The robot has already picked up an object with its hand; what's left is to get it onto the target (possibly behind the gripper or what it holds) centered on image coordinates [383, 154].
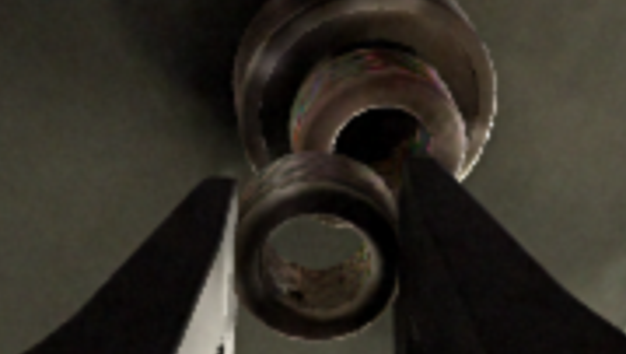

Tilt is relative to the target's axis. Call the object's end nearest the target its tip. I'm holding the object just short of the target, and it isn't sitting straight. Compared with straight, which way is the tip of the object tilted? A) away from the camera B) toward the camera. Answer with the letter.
A
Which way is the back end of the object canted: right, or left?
It's canted left.
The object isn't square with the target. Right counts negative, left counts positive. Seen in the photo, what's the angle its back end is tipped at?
6.3°
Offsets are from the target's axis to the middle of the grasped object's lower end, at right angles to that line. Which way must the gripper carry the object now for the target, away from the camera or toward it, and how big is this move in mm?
Away from the camera, 3 mm.
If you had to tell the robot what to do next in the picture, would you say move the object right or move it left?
I'd say move it right.
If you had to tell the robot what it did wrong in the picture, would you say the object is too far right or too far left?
I'd say it's too far left.
